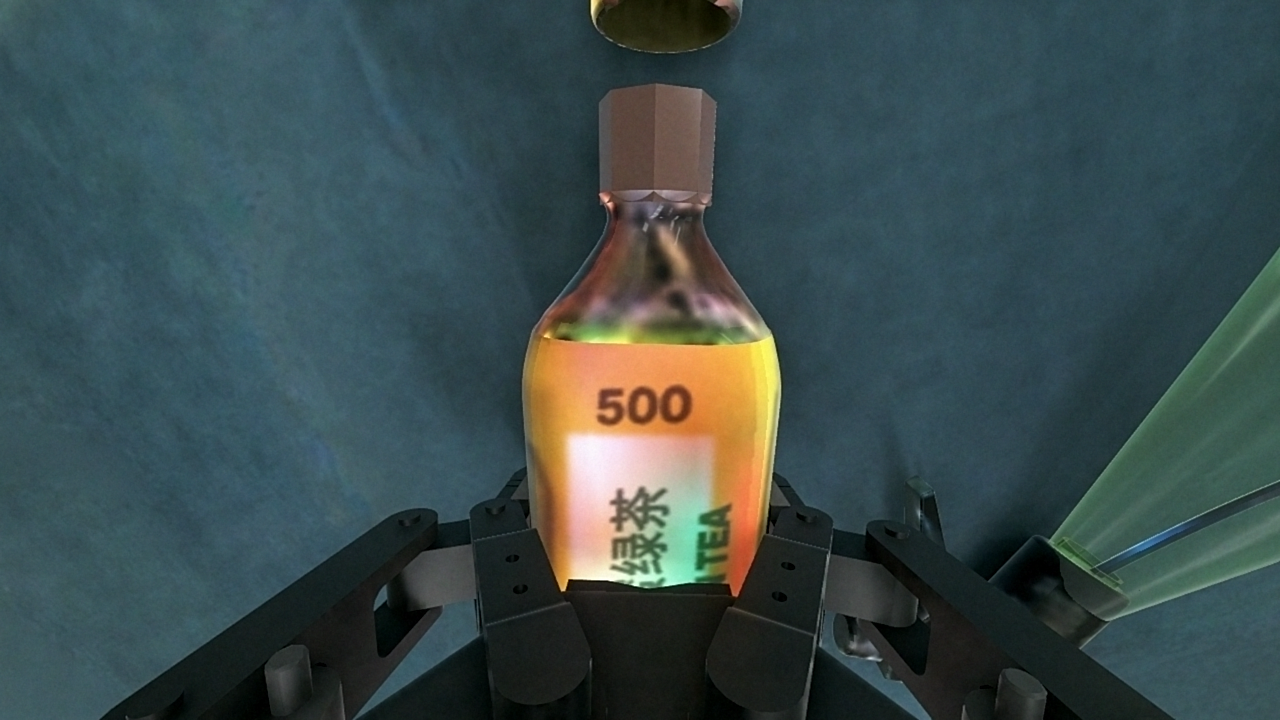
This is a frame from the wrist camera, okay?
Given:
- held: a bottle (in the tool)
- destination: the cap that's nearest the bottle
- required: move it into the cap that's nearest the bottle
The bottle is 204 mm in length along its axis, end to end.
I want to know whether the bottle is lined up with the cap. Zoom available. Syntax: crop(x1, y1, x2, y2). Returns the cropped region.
crop(390, 0, 980, 590)
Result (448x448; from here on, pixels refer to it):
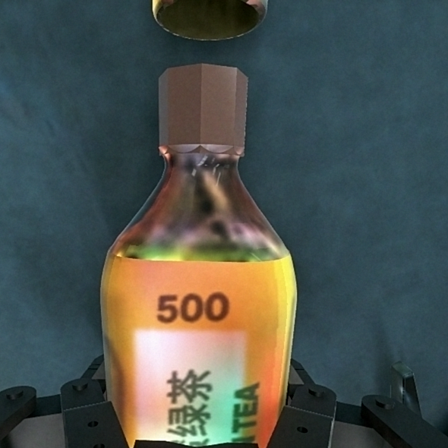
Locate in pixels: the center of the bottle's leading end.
[202, 77]
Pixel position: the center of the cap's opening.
[209, 20]
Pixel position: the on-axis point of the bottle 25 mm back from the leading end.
[201, 162]
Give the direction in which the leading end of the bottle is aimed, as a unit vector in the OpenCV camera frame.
[0.01, -0.96, -0.27]
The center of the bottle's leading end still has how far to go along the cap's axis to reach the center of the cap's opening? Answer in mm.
14.7 mm
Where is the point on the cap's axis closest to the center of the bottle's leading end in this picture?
[207, 76]
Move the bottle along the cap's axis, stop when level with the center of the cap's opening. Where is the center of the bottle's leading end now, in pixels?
[204, 22]
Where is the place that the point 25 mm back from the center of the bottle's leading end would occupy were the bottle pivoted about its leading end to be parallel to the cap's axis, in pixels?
[200, 162]
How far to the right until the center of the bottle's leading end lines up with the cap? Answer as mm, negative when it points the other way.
1.5
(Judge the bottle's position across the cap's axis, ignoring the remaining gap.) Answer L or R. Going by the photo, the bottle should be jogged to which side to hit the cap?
R
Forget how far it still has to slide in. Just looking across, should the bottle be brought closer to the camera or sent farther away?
closer
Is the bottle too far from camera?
Yes
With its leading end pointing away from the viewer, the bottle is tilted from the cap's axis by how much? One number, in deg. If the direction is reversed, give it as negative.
0
